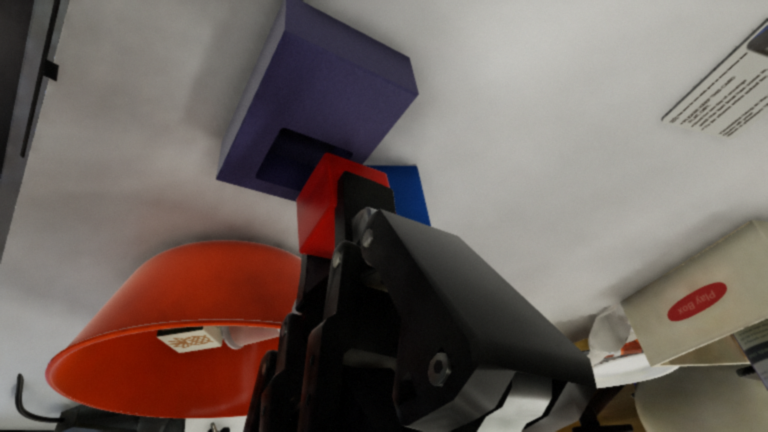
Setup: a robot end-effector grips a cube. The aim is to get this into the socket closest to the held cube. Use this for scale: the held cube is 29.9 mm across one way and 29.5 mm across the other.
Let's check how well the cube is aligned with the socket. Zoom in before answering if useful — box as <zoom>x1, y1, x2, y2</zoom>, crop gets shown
<zoom>200, 30, 450, 280</zoom>
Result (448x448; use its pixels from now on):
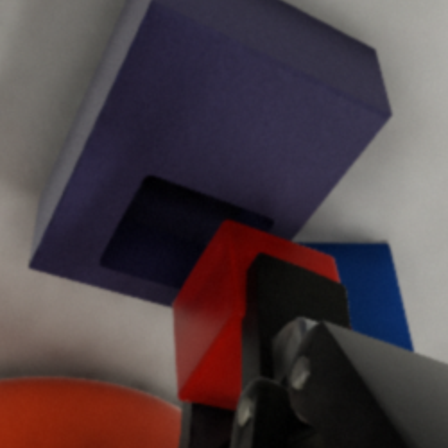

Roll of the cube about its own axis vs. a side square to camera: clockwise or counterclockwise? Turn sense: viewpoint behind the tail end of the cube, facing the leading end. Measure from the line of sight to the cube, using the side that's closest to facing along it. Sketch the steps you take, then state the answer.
Across its leading end, its midline runs from (195, 261) to (304, 296)
Square to the camera, that would run from (190, 288) to (312, 271)
So it's rolled about 34° clockwise
=> Clockwise

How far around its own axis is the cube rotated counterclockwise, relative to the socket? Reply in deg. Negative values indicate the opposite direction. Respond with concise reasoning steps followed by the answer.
Across its leading end, its midline runs from (195, 261) to (304, 296)
Matched to the socket, that would run from (195, 262) to (304, 296)
So it's rolled about 1° clockwise
=> -1

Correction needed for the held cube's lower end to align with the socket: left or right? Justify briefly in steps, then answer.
Leading end at (251, 279), socket at (185, 243)
Gap along the axis ≈ 4.3 mm
Pushed straight in, it lands at (251, 266)
Its miss has a component of 65.0 px right
Scale that way ≈ 4.26 px/mm
Offset = 65.0 / 4.26 = 15.3 mm
=> Left

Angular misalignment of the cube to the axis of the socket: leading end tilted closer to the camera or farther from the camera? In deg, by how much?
5 deg farther

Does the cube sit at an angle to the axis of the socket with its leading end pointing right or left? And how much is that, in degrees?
3 deg left

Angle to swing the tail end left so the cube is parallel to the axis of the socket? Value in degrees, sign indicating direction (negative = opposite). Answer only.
3

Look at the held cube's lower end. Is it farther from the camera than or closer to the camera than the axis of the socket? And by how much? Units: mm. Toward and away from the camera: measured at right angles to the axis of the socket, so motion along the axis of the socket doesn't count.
8.7 mm farther
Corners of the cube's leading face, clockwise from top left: (224, 215), (335, 255), (275, 334), (169, 304)
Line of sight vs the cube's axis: 44 deg
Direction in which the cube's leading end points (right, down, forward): [-0.17, -0.74, 0.66]
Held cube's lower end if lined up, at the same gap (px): (185, 256)
